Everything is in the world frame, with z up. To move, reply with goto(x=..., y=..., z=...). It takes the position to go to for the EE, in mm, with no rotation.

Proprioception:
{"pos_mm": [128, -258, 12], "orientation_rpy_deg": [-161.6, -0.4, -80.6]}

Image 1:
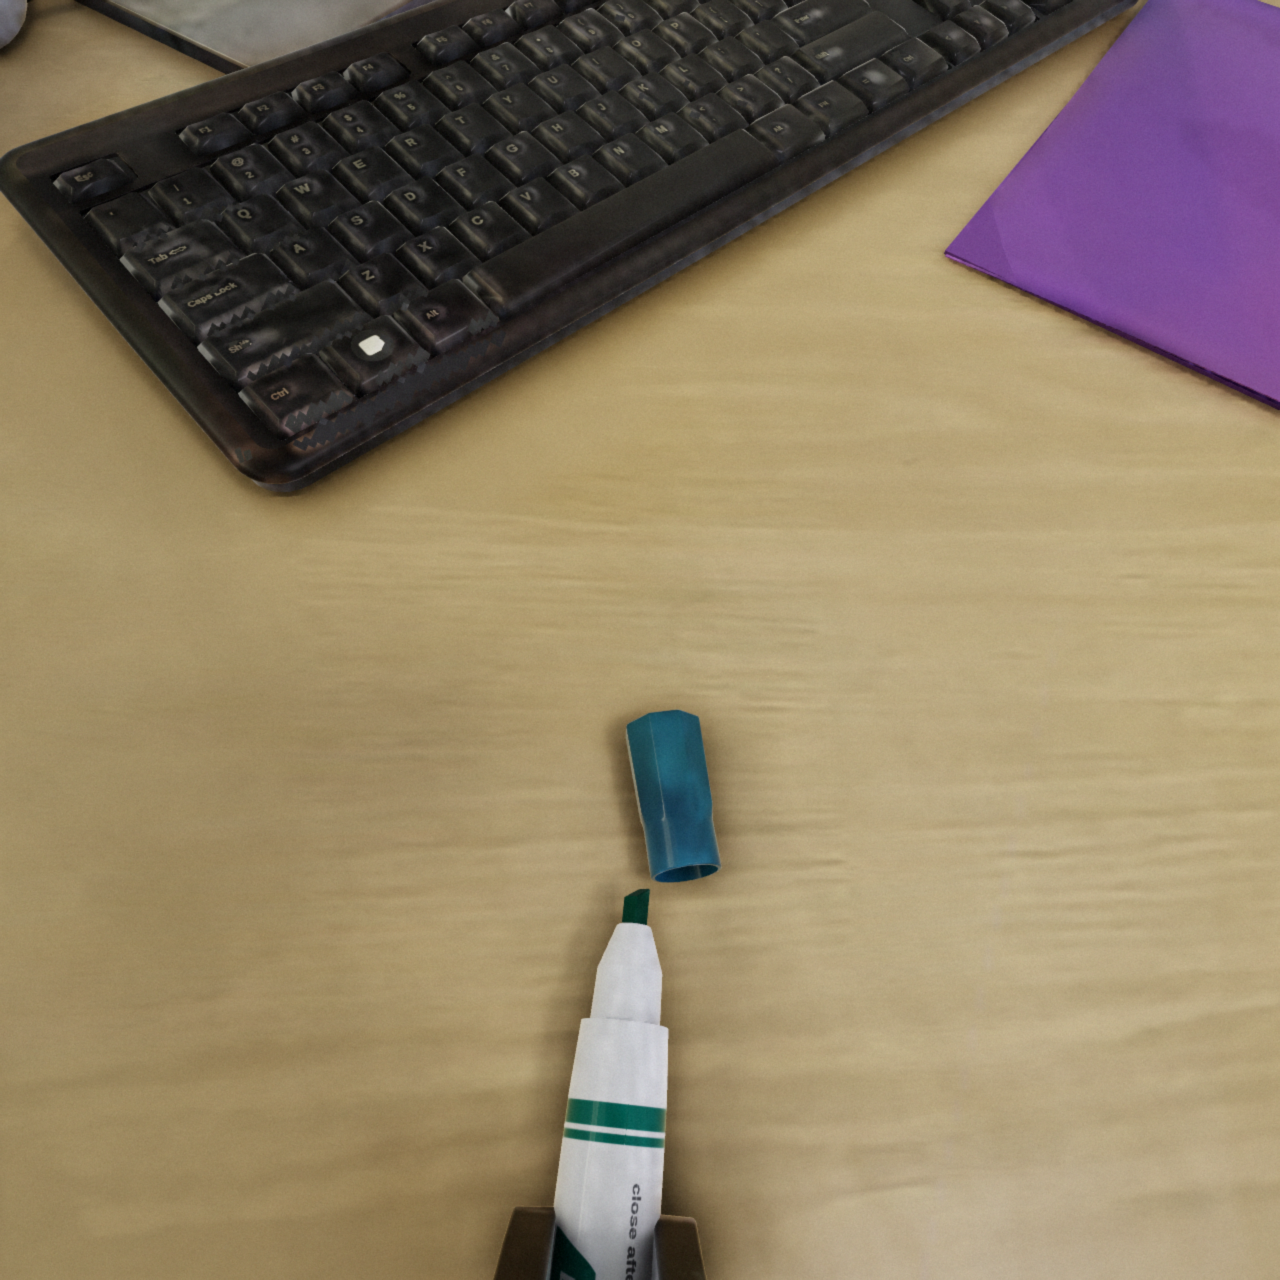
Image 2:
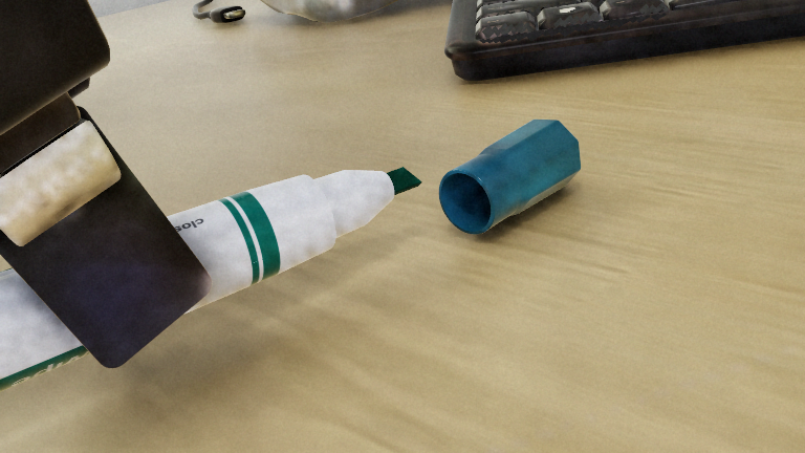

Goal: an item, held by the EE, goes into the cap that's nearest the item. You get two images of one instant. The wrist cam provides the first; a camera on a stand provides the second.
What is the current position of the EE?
[128, -258, 12]
